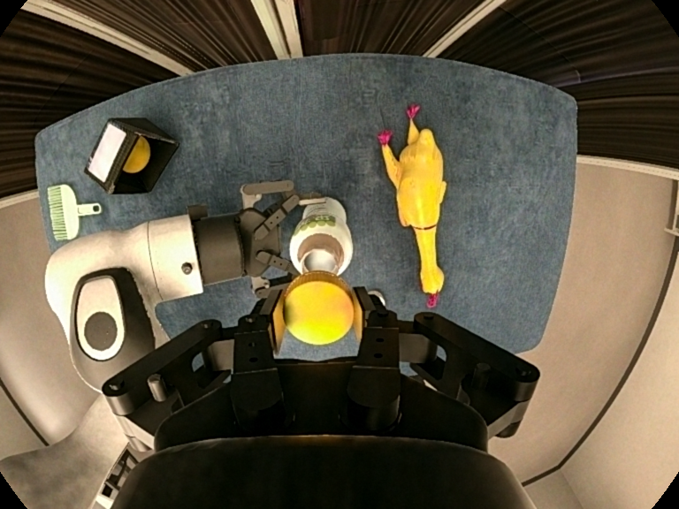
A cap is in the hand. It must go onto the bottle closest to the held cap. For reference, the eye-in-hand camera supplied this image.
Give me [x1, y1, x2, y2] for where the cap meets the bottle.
[240, 210, 390, 360]
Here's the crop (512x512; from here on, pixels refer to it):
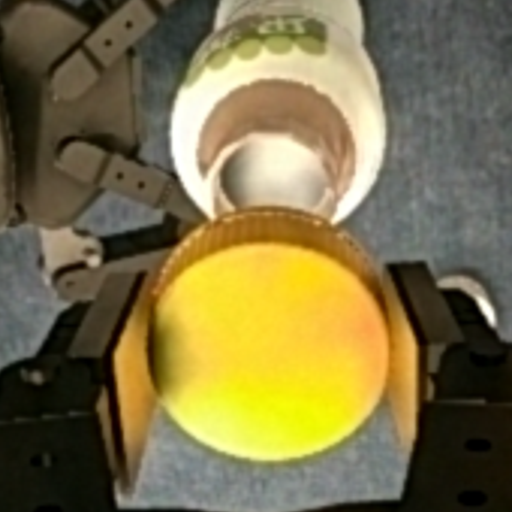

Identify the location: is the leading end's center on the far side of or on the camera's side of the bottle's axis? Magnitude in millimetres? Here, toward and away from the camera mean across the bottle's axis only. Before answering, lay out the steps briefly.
Leading end at (269, 313), bottle at (272, 196)
Gap along the axis ≈ 75.8 mm
Pushed straight on, it lands at (274, 162)
Its miss has a component of 33.2 px towards the camera
Scale that way ≈ 3.82 px/mm
Offset = 33.2 / 3.82 = 8.7 mm
Answer: Camera's side, 8.7 mm

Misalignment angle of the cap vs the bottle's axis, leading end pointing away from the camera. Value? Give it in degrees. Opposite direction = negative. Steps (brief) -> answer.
If it were straight, the cap would be seen about 29° from end-on
It's seen about 26° from end-on
Its rear end leans 29 - 26 = 3° towards the camera, so its leading end points away from the camera
Answer: 3

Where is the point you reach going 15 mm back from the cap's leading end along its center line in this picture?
(268, 354)

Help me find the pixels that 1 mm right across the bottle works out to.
4.0

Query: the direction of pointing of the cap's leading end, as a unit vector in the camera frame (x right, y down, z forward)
[-0.06, -0.27, 0.96]

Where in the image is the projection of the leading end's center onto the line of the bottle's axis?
(266, 356)

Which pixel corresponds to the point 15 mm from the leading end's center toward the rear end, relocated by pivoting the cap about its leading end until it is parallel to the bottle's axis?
(268, 359)

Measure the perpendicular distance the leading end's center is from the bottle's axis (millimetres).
8.7 mm
